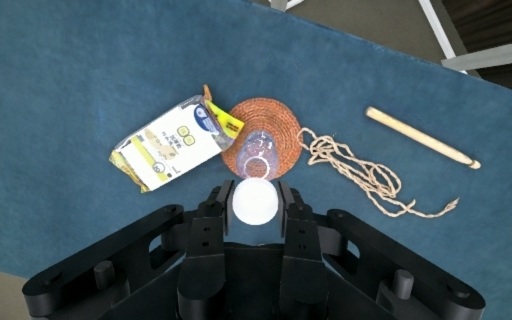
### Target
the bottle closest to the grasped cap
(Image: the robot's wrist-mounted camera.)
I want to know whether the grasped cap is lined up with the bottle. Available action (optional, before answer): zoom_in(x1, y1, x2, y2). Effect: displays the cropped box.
zoom_in(180, 100, 310, 230)
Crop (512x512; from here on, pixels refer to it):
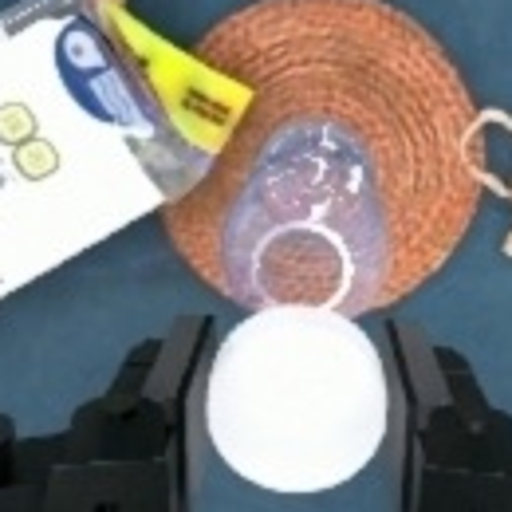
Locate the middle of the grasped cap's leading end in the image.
(297, 386)
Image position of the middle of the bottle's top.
(301, 270)
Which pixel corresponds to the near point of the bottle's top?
(306, 220)
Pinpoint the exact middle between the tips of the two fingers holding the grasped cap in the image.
(297, 381)
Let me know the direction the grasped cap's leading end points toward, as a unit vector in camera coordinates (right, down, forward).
[0.01, -0.26, 0.97]
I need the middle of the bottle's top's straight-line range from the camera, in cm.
25.6 cm
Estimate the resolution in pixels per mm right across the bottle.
3.4
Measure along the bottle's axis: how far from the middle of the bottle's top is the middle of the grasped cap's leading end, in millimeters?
Unclear from this far: probably 87 to 114 mm. A closer look would settle it.
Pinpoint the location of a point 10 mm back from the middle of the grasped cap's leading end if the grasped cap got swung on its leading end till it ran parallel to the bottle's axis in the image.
(295, 411)
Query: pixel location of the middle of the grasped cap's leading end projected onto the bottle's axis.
(281, 435)
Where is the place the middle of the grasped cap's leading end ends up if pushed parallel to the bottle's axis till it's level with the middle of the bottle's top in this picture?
(311, 238)
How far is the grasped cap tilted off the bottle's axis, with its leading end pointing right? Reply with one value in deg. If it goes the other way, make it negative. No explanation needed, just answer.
-2
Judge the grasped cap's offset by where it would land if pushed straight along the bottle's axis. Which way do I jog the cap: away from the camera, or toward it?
away
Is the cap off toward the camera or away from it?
toward
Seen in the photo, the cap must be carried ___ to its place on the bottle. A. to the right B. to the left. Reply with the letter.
B
